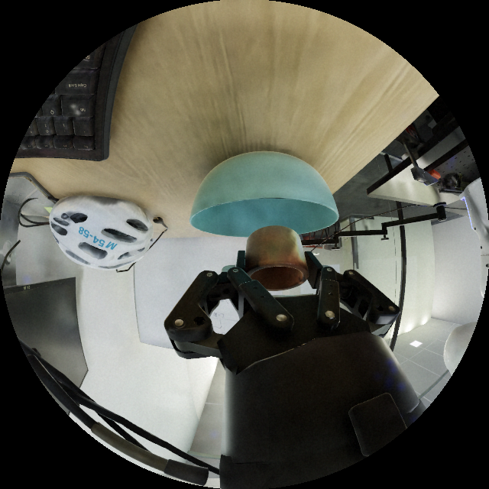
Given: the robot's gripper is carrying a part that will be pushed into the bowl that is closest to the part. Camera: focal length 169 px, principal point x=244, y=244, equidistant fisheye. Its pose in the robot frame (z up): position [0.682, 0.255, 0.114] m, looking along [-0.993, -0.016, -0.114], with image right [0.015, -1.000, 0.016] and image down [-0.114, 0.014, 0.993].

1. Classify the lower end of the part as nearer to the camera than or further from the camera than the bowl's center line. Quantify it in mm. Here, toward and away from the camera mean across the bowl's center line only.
Can't tell exactly from this view: somewhere between 19 mm nearer and 3 mm further. I'd look again from closer, or from another side.
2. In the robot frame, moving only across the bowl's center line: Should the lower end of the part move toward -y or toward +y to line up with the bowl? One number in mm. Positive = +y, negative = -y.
7
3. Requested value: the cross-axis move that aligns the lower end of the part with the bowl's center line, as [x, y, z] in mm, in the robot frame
[-11.8, 7.5, 0.0]
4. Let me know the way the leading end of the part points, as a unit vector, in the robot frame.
[-0.50, -0.07, -0.86]
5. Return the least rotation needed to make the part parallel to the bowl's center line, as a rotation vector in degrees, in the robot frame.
[4, -30, 0]
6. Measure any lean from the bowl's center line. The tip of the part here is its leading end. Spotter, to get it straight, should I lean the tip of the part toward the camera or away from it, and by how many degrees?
Toward the camera, 30.3°
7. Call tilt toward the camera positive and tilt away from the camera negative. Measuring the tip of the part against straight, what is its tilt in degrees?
-30.3°
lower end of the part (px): x=273, y=242
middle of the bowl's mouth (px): x=264, y=225
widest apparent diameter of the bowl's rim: 145 px
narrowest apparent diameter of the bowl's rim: 38 px
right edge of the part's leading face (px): x=299, y=241
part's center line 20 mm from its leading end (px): x=274, y=258
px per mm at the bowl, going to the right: 0.9
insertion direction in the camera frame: [-0.02, -0.99, 0.11]
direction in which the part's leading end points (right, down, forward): [0.05, -0.80, 0.60]
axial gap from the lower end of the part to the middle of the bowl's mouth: 22 mm
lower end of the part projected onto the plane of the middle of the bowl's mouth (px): x=272, y=222
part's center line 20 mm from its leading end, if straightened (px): x=274, y=261
